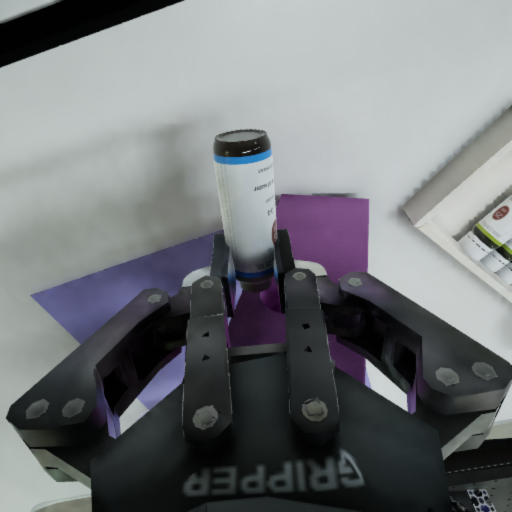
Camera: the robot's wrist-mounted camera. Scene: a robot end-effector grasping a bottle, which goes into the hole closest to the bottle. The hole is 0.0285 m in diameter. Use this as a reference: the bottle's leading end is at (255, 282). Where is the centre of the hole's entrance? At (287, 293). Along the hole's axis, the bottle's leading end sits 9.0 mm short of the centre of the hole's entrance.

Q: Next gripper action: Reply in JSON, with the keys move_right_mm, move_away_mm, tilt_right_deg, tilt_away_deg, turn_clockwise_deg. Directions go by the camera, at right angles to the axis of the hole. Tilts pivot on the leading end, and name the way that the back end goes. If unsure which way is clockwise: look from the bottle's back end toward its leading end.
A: {"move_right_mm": 15.7, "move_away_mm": 0.9, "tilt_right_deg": 1, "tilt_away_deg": -6, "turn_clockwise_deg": 0}
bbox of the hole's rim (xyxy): [260, 274, 316, 313]
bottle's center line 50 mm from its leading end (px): (246, 186)
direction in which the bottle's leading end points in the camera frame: [0.08, 0.85, 0.52]
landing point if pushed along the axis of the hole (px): (257, 295)
